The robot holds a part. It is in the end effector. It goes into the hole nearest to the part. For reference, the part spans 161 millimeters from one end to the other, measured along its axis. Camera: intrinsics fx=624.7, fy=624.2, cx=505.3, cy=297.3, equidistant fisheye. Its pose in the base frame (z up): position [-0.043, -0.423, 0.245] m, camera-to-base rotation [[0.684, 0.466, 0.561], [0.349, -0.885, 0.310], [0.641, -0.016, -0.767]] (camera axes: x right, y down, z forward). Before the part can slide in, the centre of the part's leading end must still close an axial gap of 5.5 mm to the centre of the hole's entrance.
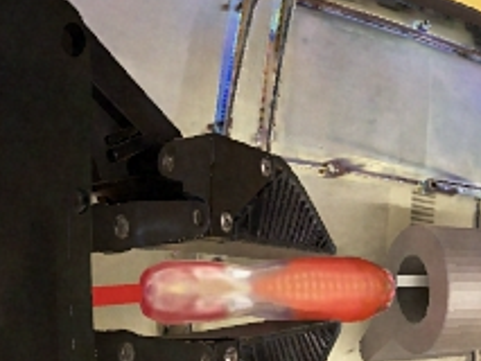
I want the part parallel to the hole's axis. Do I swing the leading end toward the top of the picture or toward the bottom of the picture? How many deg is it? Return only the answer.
1 degree down
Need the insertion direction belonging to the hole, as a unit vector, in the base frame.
[0.88, 0.48, 0.00]
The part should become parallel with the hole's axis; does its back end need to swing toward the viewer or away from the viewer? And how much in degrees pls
0 degrees
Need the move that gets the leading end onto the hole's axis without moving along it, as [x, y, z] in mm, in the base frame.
[0.4, -0.7, 8.0]
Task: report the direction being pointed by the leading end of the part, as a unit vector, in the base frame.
[0.87, 0.49, 0.00]
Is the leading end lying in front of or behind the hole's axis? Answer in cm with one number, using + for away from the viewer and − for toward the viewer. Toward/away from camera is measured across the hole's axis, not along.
0.8
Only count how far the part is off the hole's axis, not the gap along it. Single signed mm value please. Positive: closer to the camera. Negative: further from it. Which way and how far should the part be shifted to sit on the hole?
8
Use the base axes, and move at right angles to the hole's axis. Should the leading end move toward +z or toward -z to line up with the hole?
+z
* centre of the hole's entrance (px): (412, 289)
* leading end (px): (388, 288)
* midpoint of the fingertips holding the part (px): (301, 288)
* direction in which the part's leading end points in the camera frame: [0.77, -0.03, 0.64]
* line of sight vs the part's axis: 61 degrees
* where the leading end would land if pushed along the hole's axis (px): (401, 288)
